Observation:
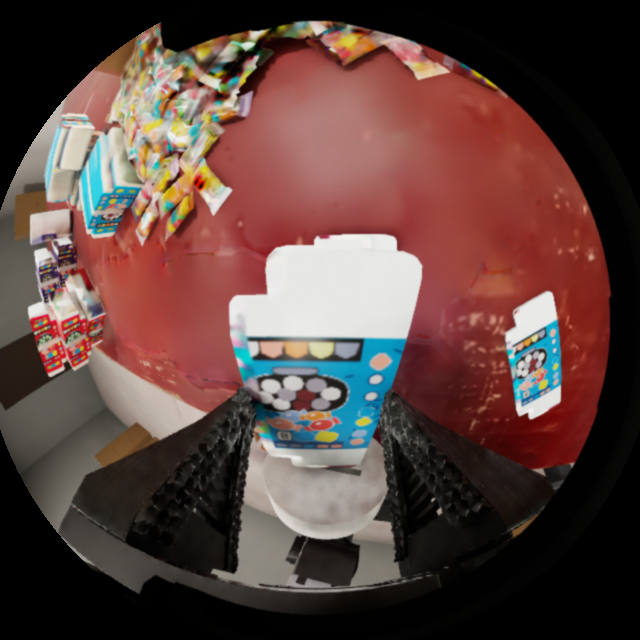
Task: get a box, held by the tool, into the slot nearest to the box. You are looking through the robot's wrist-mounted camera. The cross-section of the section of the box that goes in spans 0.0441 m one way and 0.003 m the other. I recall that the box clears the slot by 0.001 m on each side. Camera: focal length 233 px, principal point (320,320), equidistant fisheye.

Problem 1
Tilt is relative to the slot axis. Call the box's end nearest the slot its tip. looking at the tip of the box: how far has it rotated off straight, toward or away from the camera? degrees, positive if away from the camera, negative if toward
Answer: +12°
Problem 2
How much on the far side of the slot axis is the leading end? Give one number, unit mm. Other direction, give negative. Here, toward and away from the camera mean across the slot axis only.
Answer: -0.7
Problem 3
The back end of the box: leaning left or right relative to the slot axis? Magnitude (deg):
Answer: 3° right
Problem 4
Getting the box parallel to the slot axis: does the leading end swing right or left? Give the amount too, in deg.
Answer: 3° right
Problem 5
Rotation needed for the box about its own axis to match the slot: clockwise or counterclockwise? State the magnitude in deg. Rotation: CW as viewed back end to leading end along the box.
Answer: 18° clockwise
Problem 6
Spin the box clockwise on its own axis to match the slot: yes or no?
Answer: Yes
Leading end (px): (326,465)
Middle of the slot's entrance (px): (327,466)
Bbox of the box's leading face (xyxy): [295, 462, 356, 466]
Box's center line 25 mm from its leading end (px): (328,449)
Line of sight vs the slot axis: 34°
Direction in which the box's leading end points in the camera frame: [-0.03, 0.85, 0.53]
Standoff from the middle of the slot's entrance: 2.6 mm
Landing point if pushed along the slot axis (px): (326,467)
